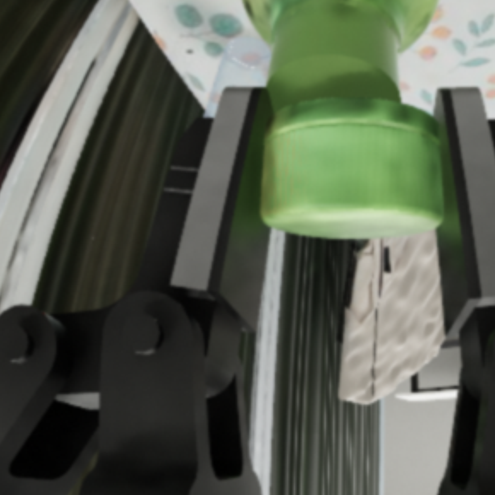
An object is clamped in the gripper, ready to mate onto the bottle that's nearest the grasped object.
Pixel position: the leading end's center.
(352, 133)

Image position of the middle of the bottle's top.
(332, 104)

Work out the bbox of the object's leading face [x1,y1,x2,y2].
[266, 96, 440, 159]

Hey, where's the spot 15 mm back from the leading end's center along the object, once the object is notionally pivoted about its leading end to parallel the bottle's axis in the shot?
(350, 209)

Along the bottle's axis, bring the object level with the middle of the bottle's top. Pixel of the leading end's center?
(353, 106)

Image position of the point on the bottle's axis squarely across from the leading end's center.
(330, 131)

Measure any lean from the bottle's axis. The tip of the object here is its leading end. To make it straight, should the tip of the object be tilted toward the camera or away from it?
The tip should be tilted 15.9° away from the camera.

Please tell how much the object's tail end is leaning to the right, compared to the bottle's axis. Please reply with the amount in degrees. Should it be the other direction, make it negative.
1.2

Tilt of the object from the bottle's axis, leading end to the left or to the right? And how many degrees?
left, 1.2°

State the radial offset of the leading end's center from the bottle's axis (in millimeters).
3.9 mm
